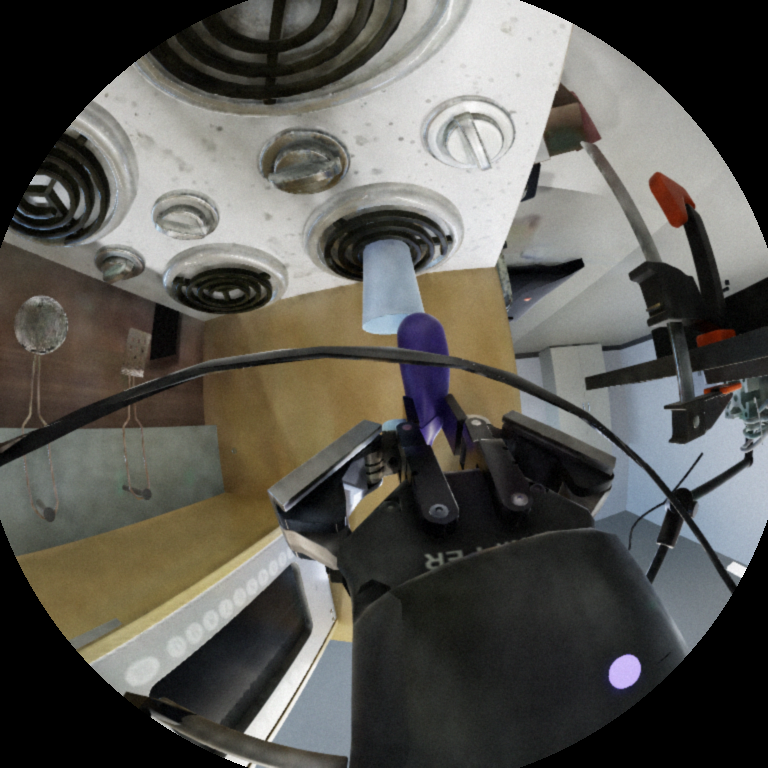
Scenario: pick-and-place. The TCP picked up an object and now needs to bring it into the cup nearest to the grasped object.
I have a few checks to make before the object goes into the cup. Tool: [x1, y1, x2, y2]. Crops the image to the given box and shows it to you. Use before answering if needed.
[270, 230, 560, 520]
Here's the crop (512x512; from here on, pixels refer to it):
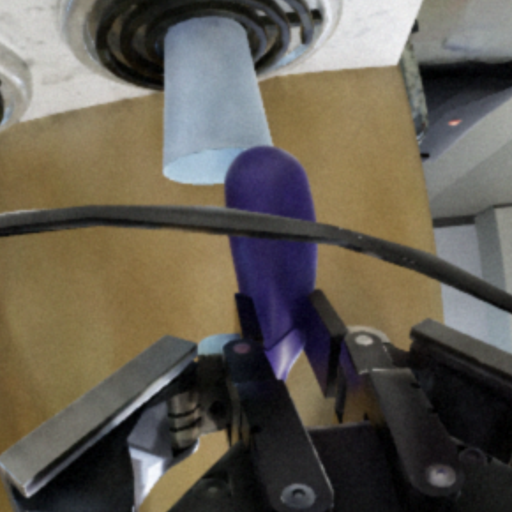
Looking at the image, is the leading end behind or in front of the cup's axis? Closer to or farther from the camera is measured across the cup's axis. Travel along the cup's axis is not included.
in front
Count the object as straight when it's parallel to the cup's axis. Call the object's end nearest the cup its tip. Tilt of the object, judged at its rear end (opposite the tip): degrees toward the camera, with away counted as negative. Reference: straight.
-5°
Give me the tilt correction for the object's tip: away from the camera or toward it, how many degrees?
Away from the camera, 5°
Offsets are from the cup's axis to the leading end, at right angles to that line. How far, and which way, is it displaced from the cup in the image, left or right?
16.7 mm right
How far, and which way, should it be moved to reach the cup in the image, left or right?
16.7 mm left
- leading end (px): (260, 146)
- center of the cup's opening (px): (219, 167)
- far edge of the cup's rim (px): (223, 182)
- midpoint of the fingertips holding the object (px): (276, 311)
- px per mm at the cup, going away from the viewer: 0.7
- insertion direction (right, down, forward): [-0.09, -0.99, 0.10]
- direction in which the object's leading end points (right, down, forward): [-0.10, -0.99, 0.02]
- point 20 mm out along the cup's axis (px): (224, 213)
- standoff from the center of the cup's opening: 4.5 mm
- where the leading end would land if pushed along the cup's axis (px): (259, 135)
